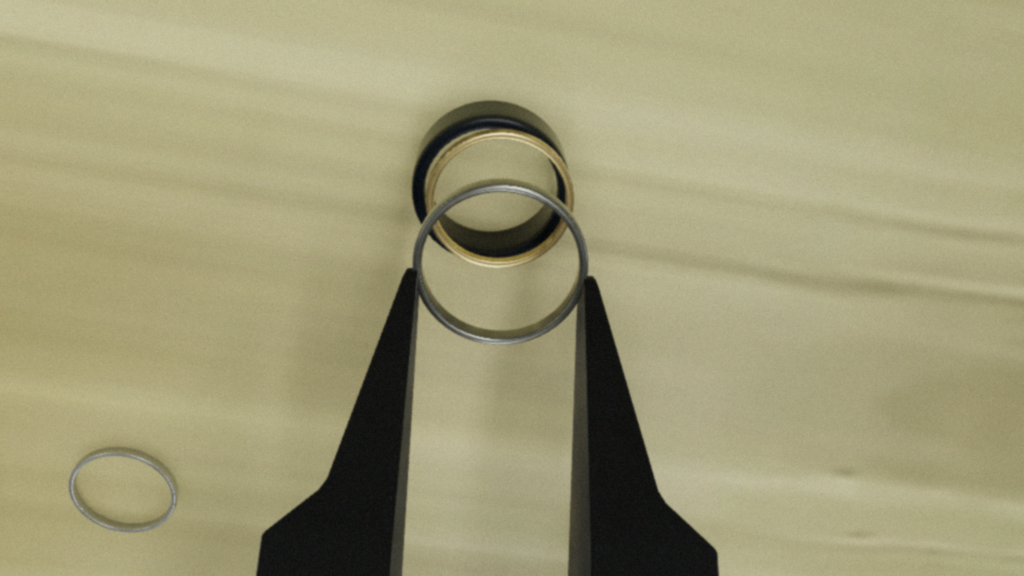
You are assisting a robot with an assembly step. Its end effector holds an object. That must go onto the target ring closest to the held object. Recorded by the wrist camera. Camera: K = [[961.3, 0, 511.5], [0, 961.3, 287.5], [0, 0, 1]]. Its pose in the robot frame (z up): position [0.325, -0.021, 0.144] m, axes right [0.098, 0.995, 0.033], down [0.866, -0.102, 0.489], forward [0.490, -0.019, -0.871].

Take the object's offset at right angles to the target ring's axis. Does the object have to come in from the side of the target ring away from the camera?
No
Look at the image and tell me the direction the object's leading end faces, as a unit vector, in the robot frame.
[0.08, 0.02, -1.00]
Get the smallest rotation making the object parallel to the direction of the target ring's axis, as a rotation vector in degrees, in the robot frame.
[-1, 5, 0]
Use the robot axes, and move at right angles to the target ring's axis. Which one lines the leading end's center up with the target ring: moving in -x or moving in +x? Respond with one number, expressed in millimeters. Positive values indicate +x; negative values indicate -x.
2.8
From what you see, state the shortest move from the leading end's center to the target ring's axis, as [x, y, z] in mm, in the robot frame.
[2.8, 0.2, 0.0]
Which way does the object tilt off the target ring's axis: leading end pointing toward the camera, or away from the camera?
Away
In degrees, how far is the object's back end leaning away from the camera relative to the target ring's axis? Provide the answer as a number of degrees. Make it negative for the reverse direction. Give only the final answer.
-5
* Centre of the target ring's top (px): (500, 203)
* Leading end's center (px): (500, 260)
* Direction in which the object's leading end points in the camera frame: [-0.01, -0.42, 0.91]
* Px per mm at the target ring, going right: 7.0
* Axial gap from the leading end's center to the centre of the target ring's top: 22.9 mm
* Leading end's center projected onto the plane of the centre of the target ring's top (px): (496, 185)
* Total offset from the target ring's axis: 2.8 mm
